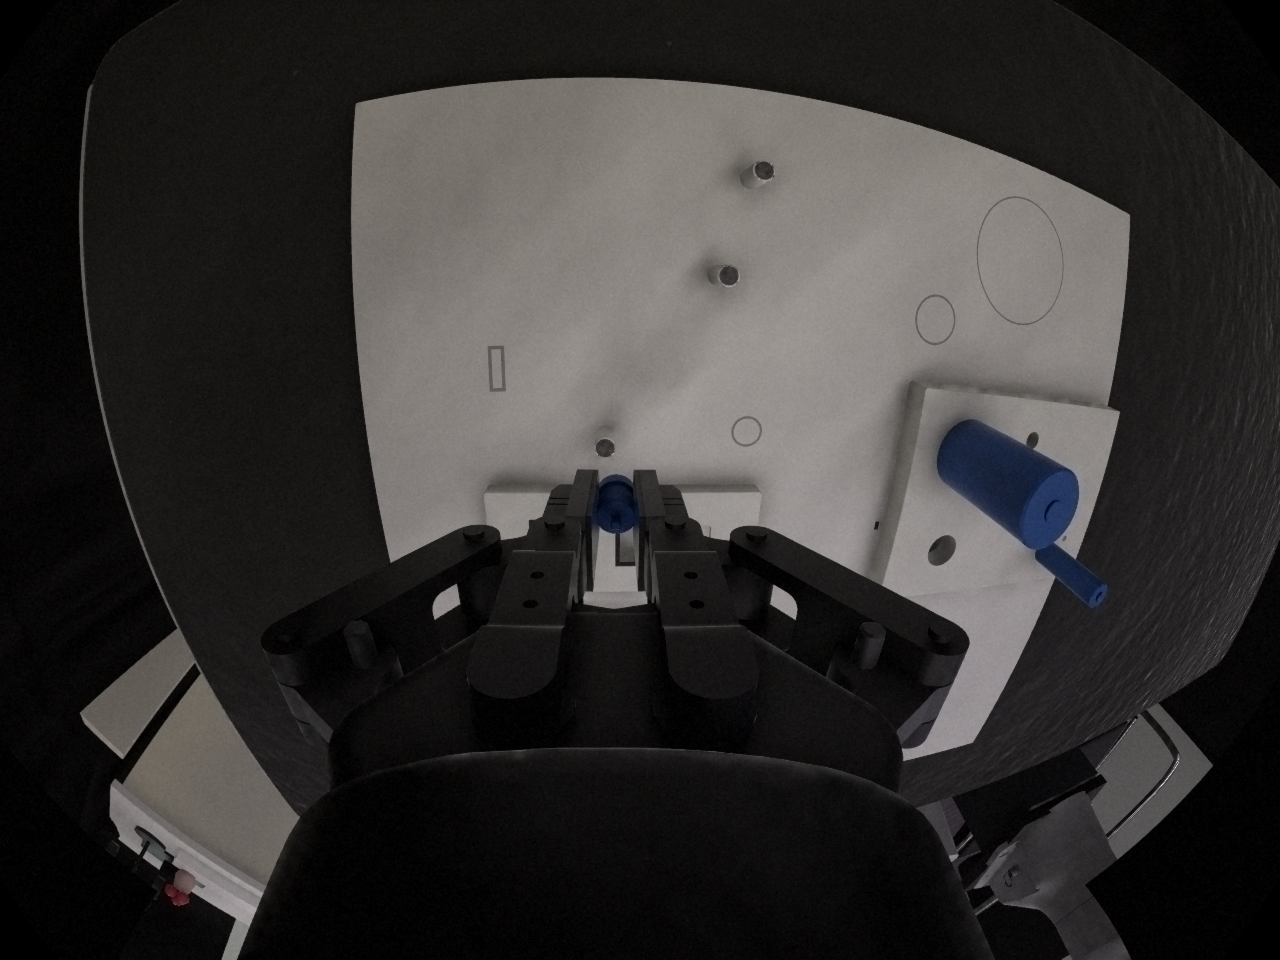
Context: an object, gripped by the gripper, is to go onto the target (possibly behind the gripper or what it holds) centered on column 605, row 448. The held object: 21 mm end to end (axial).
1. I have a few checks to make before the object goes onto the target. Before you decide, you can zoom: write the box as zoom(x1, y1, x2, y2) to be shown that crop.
zoom(560, 430, 690, 560)
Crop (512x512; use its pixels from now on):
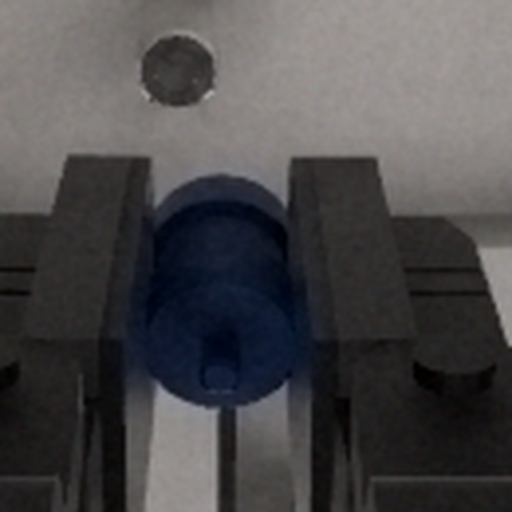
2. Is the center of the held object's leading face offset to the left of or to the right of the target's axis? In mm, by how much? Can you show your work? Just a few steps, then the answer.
Leading end at (221, 239), target at (177, 71)
Gap along the axis ≈ 25.7 mm
Pushed straight on, it lands at (216, 128)
Its miss has a component of 37.9 px to the right
Scale that way ≈ 10.75 px/mm
Offset = 37.9 / 10.75 = 3.5 mm
Answer: Right, 3.5 mm
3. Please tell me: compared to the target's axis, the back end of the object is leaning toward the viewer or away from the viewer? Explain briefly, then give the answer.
Leading end at (221, 239)
20 mm back along its center line: (220, 374)
If it were straight, that would be at (226, 348)
The difference has a component of 26.2 px away from the viewer
At about 12.13 px/mm, that's 26.2 / 12.13 = 2.2 mm
Its back end leans asin(2.2 / 20) = 6° that way, so its leading end points toward the viewer
Answer: Away
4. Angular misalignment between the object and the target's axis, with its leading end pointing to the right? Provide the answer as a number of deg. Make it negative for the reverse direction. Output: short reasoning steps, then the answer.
Leading end at (221, 239)
20 mm back along its center line: (220, 374)
If it were straight, that would be at (226, 348)
The difference has a component of 7.2 px to the left
At about 13.64 px/mm, that's 7.2 / 13.64 = 0.5 mm
Its back end leans asin(0.5 / 20) = 1° that way, so its leading end points to the right
Answer: 1
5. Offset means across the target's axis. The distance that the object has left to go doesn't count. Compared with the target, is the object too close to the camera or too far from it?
Too far
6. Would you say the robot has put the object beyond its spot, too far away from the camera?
Yes
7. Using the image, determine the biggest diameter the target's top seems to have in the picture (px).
87 px
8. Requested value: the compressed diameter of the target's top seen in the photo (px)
82 px
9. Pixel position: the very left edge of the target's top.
(134, 72)
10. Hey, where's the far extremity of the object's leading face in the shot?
(222, 303)
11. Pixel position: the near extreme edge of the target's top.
(176, 30)
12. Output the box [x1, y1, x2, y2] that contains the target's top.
[134, 30, 221, 112]
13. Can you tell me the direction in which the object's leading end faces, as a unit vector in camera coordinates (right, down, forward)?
[-0.03, -0.48, 0.88]
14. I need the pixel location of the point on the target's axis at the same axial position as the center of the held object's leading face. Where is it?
(177, 175)
